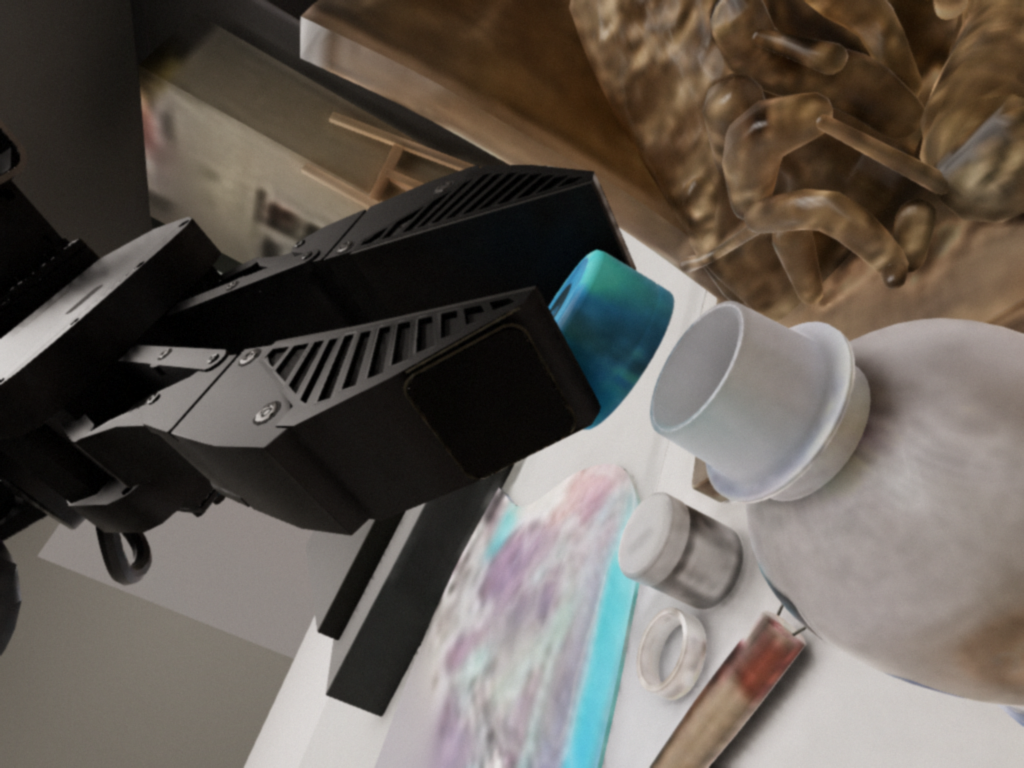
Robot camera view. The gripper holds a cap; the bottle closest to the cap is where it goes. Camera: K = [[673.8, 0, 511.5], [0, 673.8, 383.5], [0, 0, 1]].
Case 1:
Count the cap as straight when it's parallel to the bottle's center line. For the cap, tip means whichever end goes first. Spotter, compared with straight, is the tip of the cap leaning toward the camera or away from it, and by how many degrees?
Toward the camera, 5°
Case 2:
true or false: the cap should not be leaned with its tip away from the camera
false
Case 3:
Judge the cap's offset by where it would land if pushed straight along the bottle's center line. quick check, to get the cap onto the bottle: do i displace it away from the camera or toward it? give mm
toward the camera, 19 mm
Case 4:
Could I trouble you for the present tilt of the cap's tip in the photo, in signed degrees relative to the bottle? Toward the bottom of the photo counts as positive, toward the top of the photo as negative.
+3°
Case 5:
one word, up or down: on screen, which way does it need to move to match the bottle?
up
